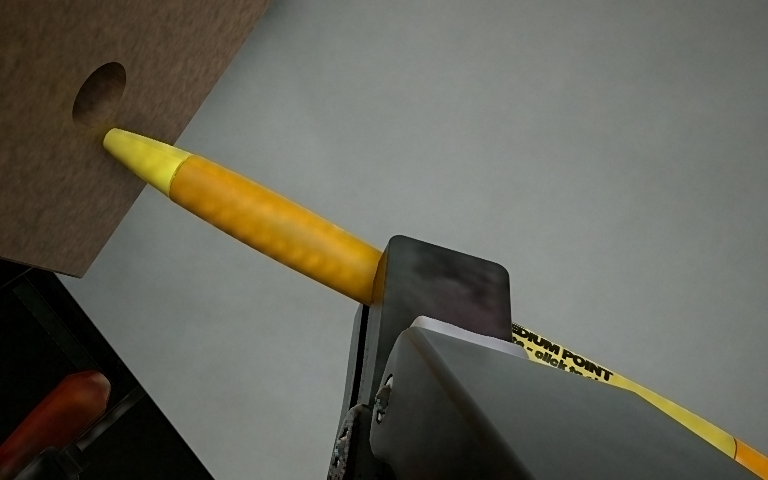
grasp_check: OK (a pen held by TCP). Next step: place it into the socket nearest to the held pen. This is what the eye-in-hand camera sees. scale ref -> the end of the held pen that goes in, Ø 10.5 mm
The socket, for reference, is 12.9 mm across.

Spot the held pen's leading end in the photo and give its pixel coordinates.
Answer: [109, 138]
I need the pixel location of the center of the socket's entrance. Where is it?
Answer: [100, 96]
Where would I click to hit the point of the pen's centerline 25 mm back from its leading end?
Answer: [229, 201]
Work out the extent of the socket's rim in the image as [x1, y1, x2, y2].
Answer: [72, 62, 126, 129]
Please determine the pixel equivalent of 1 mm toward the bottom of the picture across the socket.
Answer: 5.9
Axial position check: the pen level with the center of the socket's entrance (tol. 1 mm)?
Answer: Yes
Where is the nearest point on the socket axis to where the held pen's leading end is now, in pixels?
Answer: [102, 97]
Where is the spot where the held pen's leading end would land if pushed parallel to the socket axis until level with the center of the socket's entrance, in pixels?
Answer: [107, 136]
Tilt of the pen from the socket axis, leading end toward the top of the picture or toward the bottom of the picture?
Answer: Down
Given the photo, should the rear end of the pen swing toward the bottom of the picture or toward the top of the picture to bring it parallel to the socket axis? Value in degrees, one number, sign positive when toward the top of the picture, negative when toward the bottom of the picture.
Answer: -4.3
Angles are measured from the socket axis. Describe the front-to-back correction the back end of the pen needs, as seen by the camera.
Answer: Leaning toward the camera
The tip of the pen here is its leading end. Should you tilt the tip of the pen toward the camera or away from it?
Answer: away
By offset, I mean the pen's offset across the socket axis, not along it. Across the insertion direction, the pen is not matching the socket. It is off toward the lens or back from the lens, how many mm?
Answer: Back from the lens, 10 mm.
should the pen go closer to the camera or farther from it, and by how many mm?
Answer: closer to the camera, 10 mm
